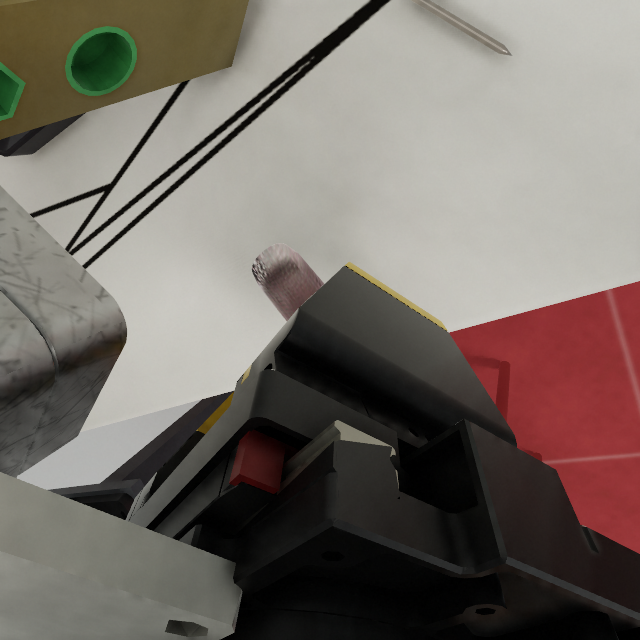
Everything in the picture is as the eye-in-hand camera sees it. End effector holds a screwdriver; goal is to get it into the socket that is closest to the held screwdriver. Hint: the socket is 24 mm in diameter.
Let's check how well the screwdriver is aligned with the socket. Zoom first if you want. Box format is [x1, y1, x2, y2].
[0, 0, 360, 360]
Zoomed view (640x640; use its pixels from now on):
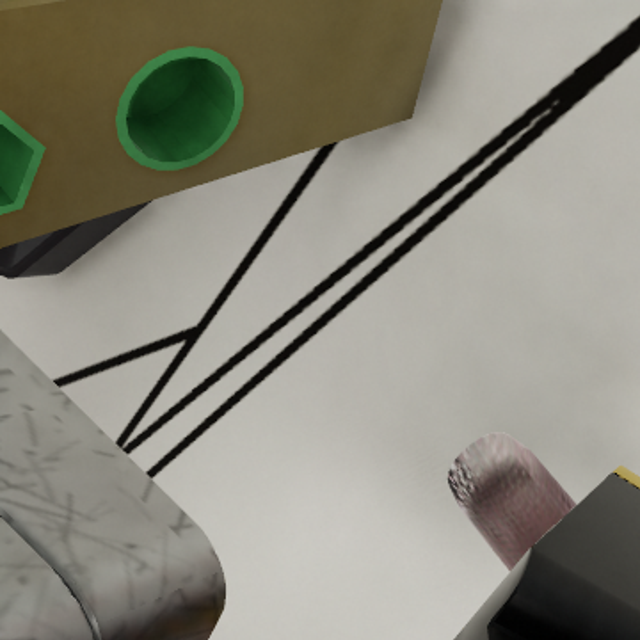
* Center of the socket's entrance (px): [183, 112]
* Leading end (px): [474, 454]
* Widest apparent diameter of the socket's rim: 117 px
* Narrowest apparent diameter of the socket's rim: 94 px
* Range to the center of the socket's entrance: 19.3 cm
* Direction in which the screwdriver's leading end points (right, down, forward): [-0.62, -0.75, 0.21]
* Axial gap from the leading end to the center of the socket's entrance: 9.19 cm
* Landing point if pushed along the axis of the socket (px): [183, 113]
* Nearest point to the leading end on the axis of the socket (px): [473, 454]
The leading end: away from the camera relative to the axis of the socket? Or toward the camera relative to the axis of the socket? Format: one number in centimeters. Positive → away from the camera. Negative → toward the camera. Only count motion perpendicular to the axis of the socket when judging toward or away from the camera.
0.02
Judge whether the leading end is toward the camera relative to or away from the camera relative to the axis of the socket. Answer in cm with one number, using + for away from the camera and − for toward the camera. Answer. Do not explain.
0.02
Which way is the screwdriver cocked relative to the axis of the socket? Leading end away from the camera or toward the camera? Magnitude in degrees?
Away, 14°
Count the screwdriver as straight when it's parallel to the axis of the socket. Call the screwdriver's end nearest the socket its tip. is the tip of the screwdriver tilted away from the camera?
yes
